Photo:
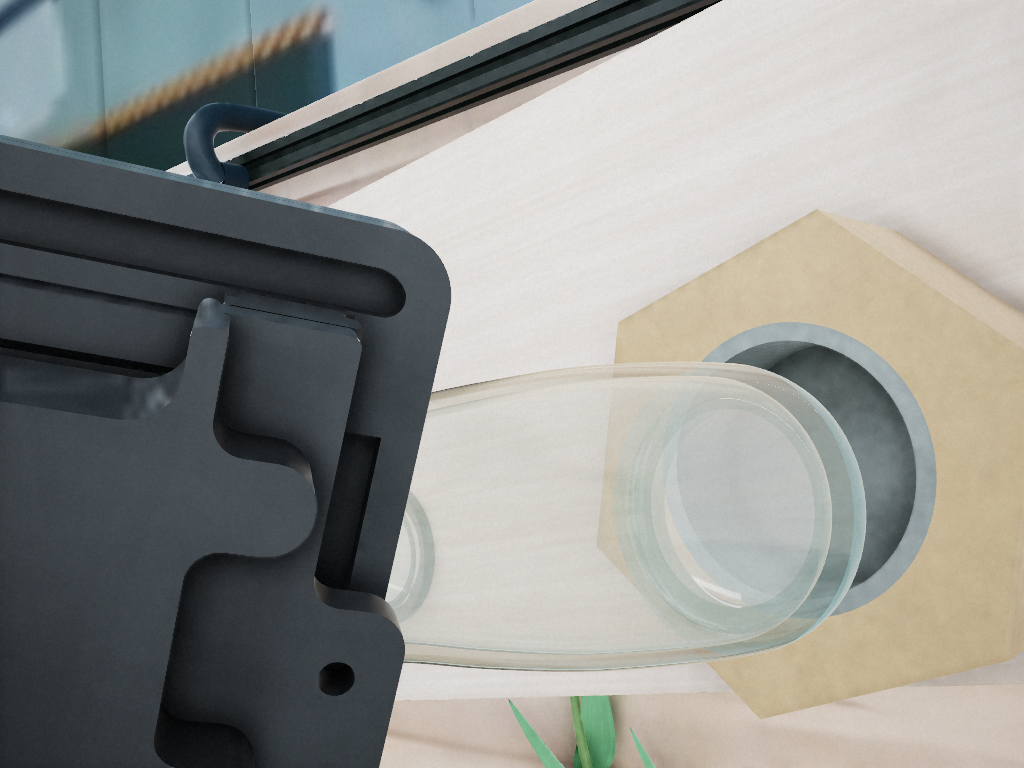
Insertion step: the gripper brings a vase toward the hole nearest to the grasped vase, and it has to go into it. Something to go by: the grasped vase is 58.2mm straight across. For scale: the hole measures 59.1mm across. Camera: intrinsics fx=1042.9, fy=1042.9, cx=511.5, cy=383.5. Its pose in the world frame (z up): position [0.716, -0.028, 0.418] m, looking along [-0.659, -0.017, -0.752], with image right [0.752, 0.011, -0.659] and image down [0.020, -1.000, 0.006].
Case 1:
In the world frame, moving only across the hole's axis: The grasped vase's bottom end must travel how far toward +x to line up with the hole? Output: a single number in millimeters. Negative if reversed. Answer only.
-5

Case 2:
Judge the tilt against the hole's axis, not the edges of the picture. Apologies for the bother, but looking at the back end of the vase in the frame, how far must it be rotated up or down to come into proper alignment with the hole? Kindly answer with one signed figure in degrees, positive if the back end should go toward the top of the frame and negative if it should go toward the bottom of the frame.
-4°

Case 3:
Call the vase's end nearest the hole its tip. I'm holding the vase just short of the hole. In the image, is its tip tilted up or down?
Down

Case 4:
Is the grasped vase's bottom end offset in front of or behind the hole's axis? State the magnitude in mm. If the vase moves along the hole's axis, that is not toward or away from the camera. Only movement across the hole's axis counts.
In front, 3 mm

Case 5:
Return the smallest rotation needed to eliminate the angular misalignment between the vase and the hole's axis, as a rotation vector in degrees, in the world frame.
[3, 6, 0]

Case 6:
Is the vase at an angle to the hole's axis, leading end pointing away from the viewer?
No

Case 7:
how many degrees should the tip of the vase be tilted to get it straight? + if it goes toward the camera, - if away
-6°

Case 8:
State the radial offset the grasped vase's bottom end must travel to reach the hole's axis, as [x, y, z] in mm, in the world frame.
[-4.5, 5.4, 0.0]
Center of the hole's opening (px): [786, 469]
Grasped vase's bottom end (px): [745, 506]
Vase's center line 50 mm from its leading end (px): [577, 517]
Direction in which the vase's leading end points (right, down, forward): [0.74, 0.04, 0.68]
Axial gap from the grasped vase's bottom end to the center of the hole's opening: 27 mm
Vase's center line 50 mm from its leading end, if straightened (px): [601, 534]
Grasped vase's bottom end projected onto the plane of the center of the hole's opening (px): [804, 495]
